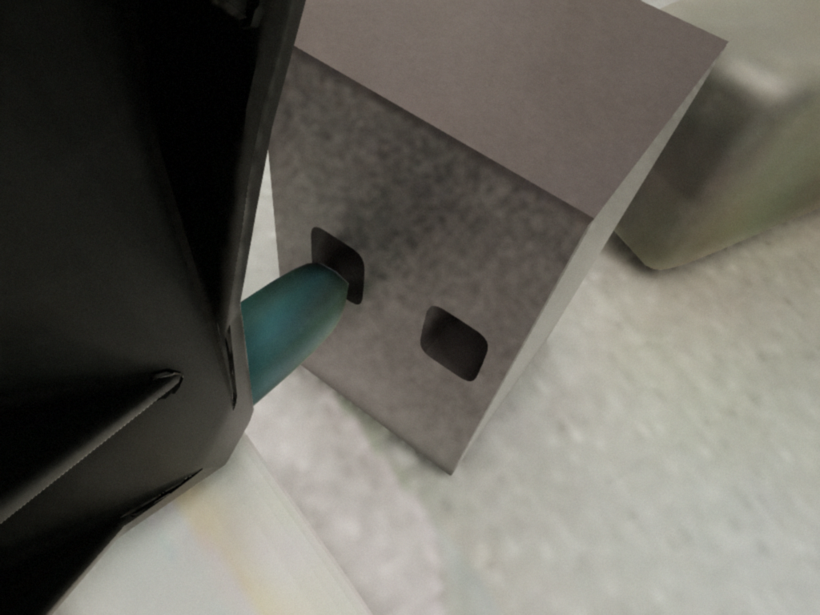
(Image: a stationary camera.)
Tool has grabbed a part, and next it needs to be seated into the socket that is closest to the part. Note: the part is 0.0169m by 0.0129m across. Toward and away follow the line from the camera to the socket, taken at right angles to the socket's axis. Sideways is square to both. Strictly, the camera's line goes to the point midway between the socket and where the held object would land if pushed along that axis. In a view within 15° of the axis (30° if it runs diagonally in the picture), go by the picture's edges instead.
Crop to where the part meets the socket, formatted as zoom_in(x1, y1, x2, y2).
zoom_in(160, 200, 420, 460)
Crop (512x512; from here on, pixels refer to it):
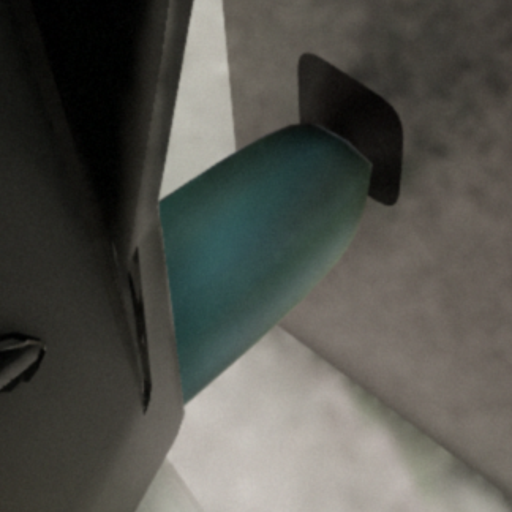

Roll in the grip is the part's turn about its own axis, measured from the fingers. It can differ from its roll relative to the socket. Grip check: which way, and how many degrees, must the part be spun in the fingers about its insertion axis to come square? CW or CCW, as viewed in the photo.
CCW 6°

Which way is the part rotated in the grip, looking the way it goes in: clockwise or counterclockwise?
clockwise
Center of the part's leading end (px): (343, 169)

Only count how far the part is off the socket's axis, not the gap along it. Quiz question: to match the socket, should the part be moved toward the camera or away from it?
Toward it

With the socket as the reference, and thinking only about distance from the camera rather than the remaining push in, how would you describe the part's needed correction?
Closer to the camera
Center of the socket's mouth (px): (349, 132)

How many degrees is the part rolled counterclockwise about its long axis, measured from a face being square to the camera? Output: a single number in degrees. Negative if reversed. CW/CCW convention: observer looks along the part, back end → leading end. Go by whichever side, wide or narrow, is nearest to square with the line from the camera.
23
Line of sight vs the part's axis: 54°
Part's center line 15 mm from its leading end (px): (246, 245)

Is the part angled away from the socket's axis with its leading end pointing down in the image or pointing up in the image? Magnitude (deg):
5° down

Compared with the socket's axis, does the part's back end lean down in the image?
No

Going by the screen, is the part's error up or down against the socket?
The error is down on the screen.

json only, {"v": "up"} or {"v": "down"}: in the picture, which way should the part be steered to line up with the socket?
{"v": "up"}
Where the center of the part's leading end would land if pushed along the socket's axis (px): (347, 166)

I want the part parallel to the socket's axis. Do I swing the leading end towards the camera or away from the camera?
Towards

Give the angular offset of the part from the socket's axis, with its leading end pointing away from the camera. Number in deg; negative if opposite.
9

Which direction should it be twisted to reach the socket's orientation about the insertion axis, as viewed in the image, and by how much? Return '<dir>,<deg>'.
counterclockwise,4

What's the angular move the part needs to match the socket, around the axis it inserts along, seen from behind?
4 degrees counterclockwise
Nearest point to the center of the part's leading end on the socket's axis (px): (345, 136)
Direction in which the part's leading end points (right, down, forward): [0.56, -0.52, 0.64]
